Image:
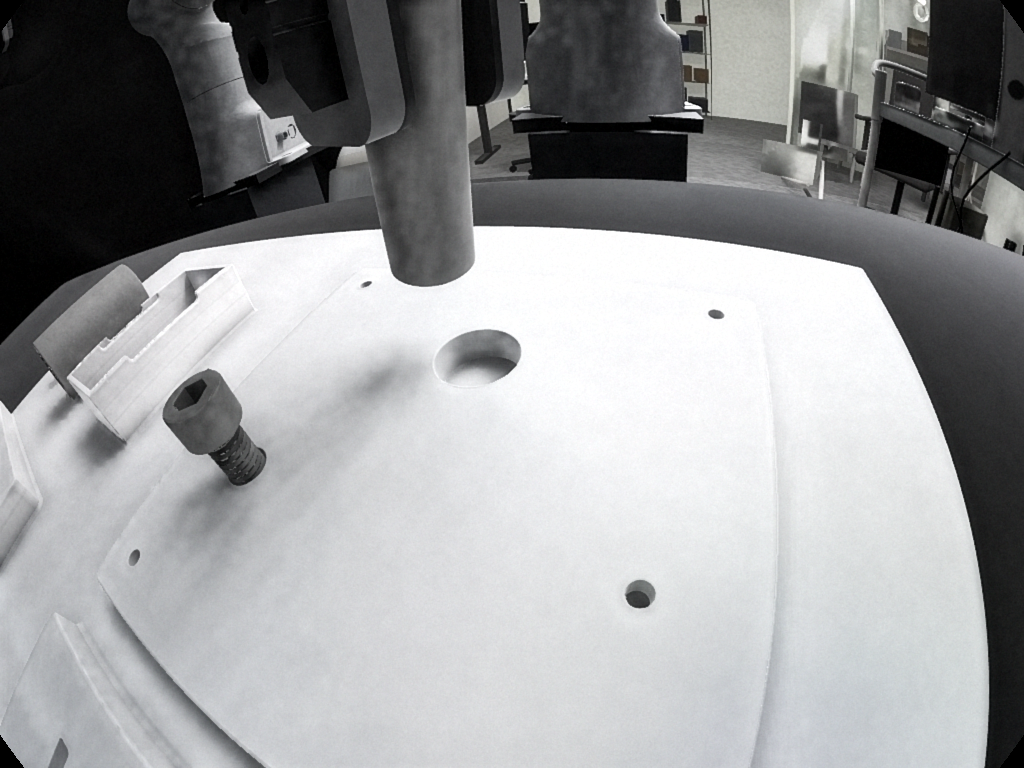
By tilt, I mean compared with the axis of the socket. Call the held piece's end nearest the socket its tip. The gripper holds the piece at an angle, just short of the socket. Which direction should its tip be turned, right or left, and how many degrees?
Right, 5 degrees
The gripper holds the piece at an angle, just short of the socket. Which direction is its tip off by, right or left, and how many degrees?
Left, 5 degrees
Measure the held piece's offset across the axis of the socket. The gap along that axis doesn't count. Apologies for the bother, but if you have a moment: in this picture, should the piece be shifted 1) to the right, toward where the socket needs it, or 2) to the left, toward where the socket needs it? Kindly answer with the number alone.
1
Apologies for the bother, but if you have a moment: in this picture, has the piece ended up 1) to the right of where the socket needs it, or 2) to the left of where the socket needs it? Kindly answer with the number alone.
2
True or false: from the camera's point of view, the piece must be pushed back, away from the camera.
False
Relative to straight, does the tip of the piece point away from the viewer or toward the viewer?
away
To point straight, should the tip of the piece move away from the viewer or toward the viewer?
toward
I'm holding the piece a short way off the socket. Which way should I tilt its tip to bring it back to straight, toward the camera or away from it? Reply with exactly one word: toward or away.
toward
